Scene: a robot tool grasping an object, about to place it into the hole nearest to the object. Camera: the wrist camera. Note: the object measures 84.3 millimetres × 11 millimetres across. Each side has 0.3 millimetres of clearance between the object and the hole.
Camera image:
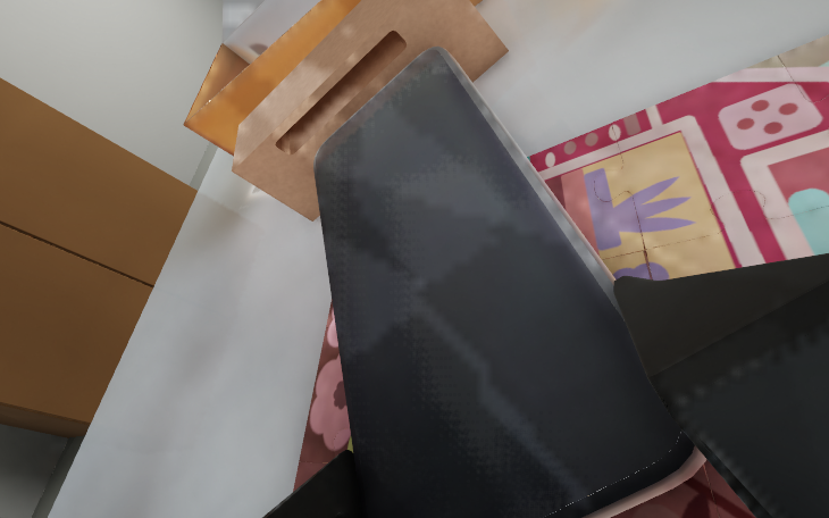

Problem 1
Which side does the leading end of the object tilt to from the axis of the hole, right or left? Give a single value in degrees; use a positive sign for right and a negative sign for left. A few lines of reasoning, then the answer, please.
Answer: Leading end at [377, 103]
50 mm back along its center line: [400, 167]
If it were straight, that would be at [397, 161]
The difference has a component of 2.4 px right
At about 2.49 px/mm, that's 2.4 / 2.49 = 1.0 mm
Its rear end leans asin(1.0 / 50) = 1° that way, so its leading end points left
=> -1
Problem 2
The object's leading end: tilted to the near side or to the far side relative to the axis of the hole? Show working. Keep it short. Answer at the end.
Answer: If it were straight, the object would be seen about 29° from end-on
It's seen about 33° from end-on
Its rear end leans 33 - 29 = 4° to the far side, so its leading end points to the near side
=> Near side
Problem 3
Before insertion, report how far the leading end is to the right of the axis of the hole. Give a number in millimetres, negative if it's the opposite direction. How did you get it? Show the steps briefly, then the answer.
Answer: Leading end at [377, 103], hole at [338, 96]
Gap along the axis ≈ 11.2 mm
Pushed straight in, it lands at [373, 93]
Its miss has a component of 34.2 px right
Scale that way ≈ 2.0 px/mm
Offset = 34.2 / 2.0 = 17.1 mm
=> 17.1
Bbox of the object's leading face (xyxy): [318, 46, 439, 155]
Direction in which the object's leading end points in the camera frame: [-0.22, -0.62, 0.76]
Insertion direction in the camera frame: [-0.19, -0.57, 0.80]
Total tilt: 4°
